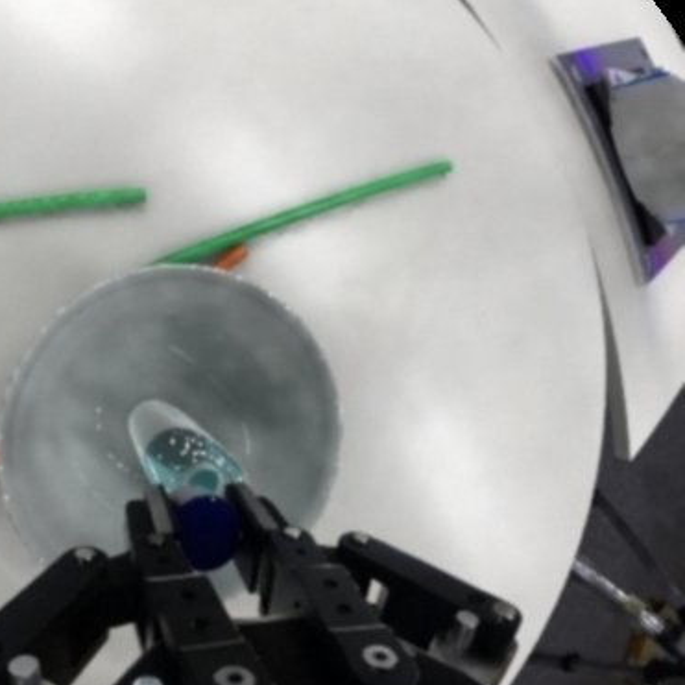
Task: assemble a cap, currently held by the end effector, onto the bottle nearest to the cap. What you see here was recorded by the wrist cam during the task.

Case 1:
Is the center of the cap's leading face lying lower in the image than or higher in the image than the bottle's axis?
lower
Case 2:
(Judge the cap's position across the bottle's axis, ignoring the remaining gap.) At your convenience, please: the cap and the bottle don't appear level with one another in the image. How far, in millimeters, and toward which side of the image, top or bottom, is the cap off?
Toward the bottom, 7.6 mm
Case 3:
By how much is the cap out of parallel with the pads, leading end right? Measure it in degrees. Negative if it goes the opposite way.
-0.5
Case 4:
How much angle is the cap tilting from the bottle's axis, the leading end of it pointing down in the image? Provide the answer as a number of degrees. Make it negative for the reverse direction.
9.1
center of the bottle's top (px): x=201, y=481
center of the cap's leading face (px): x=189, y=517
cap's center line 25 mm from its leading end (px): x=205, y=534
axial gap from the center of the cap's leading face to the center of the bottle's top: 19.4 mm
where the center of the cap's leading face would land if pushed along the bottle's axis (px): x=179, y=499
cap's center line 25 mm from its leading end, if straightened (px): x=204, y=546
